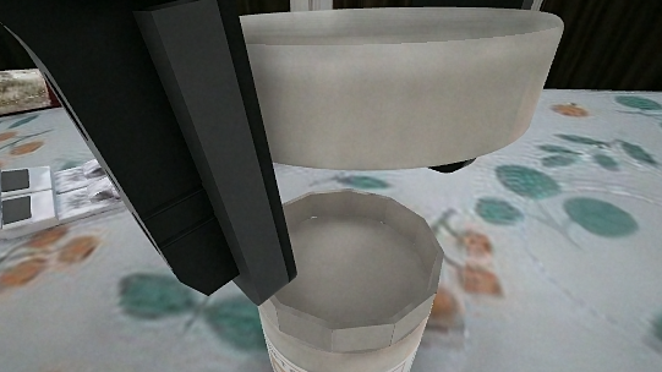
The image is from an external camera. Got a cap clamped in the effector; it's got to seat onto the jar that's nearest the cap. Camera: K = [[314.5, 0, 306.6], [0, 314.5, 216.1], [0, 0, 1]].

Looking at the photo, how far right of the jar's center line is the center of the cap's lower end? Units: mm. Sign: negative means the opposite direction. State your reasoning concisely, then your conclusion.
Leading end at [352, 101], jar at [342, 242]
Gap along the axis ≈ 36.1 mm
Pushed straight on, it lands at [345, 243]
Its miss has a component of 2.5 px right
Scale that way ≈ 3.96 px/mm
Offset = 2.5 / 3.96 = 0.6 mm
Final answer: 0.6

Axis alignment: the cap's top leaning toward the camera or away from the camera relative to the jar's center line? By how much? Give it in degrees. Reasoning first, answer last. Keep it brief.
Leading end at [352, 101]
10 mm back along its center line: [355, 38]
If it were straight, that would be at [355, 38]
The difference has a component of 1.0 px away from the camera
At about 1.3 px/mm, that's 1.0 / 1.3 = 0.8 mm
Its top leans asin(0.8 / 10) = 5° that way, so its leading end points toward the camera
Final answer: Away, 5°

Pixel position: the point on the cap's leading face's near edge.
[350, 172]

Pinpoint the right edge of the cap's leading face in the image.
[515, 101]

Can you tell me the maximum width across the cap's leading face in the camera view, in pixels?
334 px

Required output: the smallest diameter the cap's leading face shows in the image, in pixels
102 px

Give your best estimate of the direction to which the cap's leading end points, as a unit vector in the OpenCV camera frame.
[0.03, 0.81, 0.58]

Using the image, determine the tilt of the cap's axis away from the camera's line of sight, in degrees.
75°

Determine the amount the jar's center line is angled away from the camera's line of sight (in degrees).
45°

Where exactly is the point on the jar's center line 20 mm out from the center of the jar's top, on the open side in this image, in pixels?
[345, 176]
